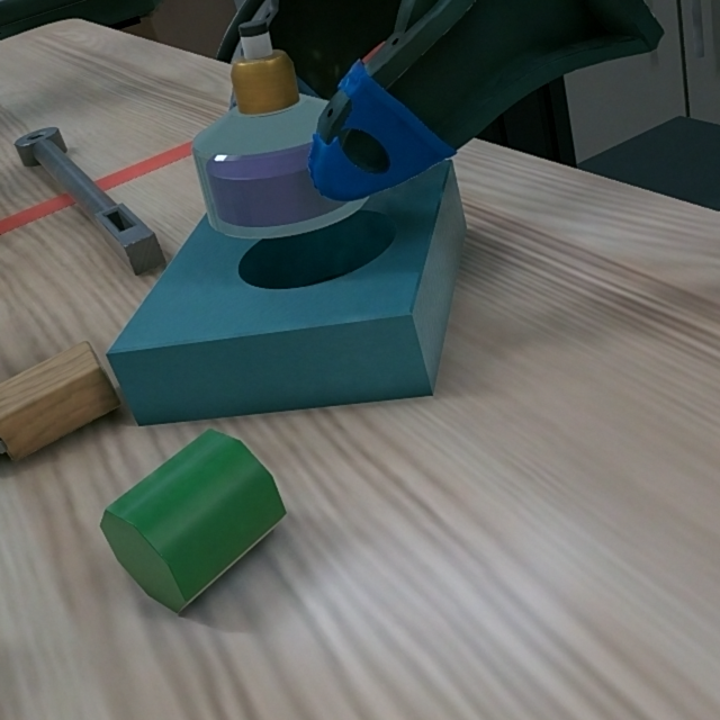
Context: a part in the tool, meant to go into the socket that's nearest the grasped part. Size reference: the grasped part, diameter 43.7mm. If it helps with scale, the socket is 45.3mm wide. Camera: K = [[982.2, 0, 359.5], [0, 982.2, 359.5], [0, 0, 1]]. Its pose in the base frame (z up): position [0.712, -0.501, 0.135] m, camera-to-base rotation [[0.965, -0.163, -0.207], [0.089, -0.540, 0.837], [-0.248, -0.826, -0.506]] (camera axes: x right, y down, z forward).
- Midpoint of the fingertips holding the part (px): (266, 189)
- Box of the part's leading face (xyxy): [209, 177, 370, 240]
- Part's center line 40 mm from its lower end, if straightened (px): (244, 60)
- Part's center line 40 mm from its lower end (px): (259, 56)
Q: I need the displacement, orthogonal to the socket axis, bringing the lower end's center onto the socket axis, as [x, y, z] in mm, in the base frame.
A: [3.4, 1.7, 0.0]
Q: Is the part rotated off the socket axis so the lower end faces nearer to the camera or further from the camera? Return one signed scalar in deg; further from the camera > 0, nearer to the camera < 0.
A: -1
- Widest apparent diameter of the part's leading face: 163 px
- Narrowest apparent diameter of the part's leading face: 55 px
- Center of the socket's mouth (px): (316, 247)
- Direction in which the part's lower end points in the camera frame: [0.16, 0.86, 0.48]
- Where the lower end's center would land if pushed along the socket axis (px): (304, 252)
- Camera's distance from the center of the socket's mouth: 27.3 cm
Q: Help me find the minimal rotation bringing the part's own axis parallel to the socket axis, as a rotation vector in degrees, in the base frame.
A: [3, -5, 0]
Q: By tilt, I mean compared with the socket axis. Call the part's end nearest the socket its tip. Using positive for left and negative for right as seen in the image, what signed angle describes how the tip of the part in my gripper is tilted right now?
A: 6°
